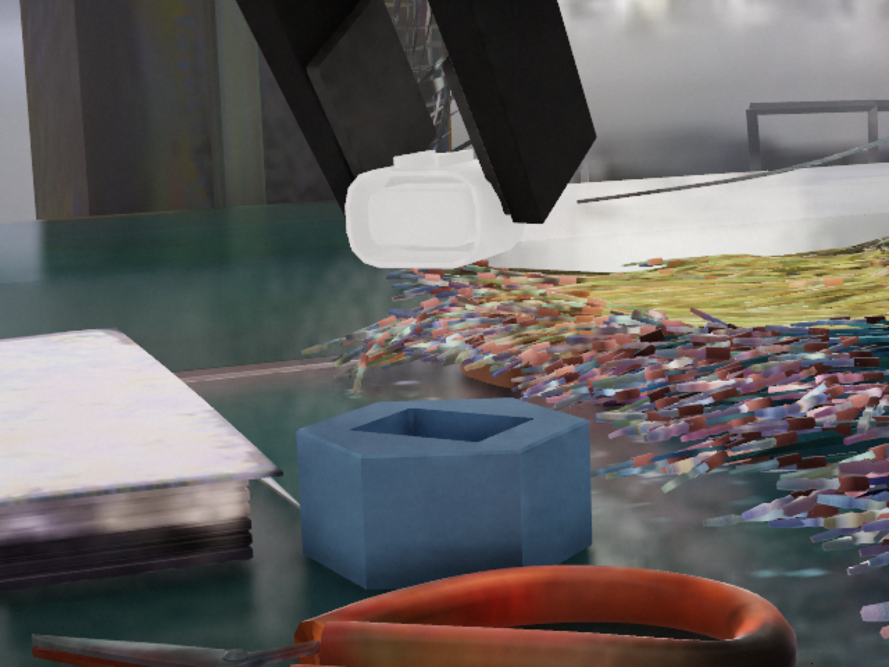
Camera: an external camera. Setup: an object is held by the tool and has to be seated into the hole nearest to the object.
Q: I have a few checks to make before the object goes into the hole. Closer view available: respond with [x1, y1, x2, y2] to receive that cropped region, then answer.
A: [190, 40, 700, 550]
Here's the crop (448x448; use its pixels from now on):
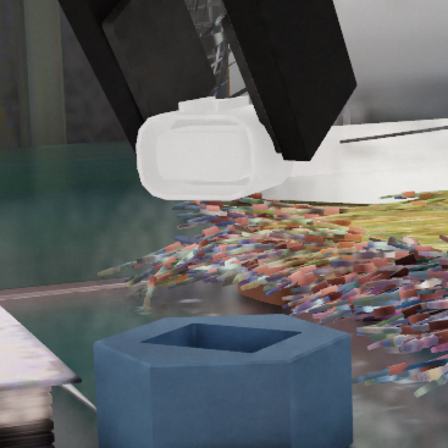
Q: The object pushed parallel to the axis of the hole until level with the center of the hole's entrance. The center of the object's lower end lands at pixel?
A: (224, 334)
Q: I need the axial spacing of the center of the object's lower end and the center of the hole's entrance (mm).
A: 33.0
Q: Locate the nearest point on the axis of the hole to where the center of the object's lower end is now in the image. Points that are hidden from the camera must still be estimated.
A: (215, 194)
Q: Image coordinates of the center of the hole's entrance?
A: (221, 337)
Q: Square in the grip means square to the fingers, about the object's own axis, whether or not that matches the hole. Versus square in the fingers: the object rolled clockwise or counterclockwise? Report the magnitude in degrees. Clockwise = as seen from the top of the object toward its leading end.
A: 8 deg counterclockwise
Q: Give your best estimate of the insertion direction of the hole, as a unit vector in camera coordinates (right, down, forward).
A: [0.04, 0.99, 0.16]
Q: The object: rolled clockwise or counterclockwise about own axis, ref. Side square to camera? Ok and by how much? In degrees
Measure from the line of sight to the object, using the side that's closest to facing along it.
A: 25 deg clockwise
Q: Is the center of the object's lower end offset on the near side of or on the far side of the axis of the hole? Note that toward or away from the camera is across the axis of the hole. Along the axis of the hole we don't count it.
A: far side
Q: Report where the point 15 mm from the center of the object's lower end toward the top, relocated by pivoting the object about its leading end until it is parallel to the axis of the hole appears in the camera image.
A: (216, 128)
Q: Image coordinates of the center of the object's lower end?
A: (218, 193)
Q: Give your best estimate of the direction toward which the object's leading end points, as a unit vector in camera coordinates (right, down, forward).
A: [0.05, 0.98, 0.17]
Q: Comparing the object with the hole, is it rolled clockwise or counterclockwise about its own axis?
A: counterclockwise
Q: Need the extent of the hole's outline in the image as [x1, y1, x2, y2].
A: [138, 322, 303, 353]
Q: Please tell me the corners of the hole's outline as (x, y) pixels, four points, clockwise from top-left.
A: (138, 342), (193, 322), (303, 332), (252, 353)
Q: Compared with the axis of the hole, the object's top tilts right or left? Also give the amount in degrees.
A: 1 deg left
